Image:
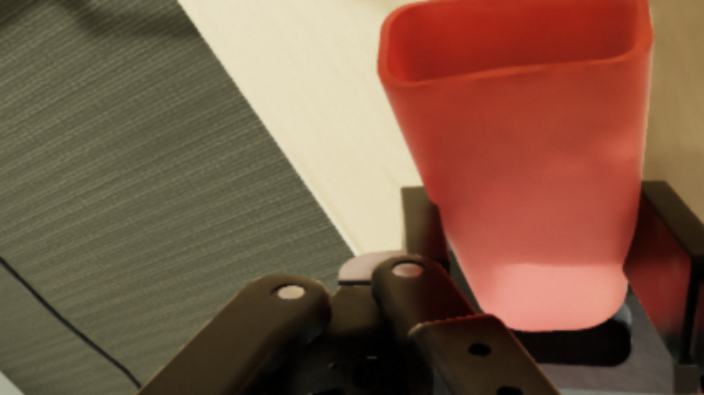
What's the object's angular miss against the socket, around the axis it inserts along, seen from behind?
5 degrees counterclockwise

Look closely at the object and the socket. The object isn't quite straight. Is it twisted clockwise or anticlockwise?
anticlockwise

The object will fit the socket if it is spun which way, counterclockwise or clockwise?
clockwise

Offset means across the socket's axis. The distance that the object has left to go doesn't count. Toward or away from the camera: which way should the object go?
Toward the camera
